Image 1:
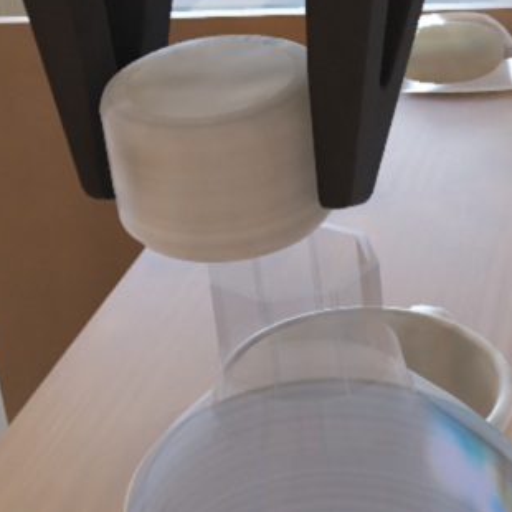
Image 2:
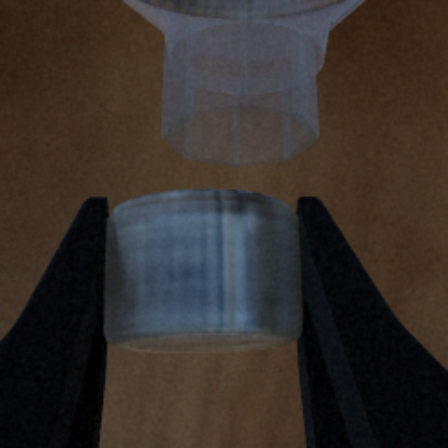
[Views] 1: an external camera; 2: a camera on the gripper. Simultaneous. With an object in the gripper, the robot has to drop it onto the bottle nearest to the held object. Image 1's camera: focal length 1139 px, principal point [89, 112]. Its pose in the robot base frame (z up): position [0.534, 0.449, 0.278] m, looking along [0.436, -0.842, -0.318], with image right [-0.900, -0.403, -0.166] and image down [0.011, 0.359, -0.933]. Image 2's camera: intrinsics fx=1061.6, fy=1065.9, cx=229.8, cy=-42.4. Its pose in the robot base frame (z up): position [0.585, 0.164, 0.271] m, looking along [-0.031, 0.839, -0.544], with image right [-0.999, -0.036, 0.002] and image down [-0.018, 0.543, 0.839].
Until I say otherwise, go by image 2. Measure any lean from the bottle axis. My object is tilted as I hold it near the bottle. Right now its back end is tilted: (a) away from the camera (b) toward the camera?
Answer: a

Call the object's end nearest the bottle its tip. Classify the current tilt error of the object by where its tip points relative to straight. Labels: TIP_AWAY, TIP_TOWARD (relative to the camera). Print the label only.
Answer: TIP_TOWARD

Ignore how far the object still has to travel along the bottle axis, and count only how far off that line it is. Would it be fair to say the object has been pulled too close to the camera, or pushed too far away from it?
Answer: pushed
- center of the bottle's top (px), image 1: [289, 257]
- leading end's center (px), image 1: [230, 207]
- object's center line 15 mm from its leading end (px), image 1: [214, 107]
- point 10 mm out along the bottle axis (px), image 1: [280, 191]
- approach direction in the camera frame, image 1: [0.17, 0.93, 0.32]
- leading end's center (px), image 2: [201, 208]
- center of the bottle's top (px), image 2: [240, 137]
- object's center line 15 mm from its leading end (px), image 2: [203, 312]
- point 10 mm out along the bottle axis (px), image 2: [240, 200]
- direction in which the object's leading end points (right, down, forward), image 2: [-0.02, -0.90, 0.44]
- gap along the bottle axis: 10 mm
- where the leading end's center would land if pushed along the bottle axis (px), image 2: [202, 148]
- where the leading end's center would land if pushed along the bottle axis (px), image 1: [239, 271]

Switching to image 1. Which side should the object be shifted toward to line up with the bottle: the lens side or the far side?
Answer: the far side

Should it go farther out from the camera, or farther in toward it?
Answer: Farther out from the camera, 2 mm.
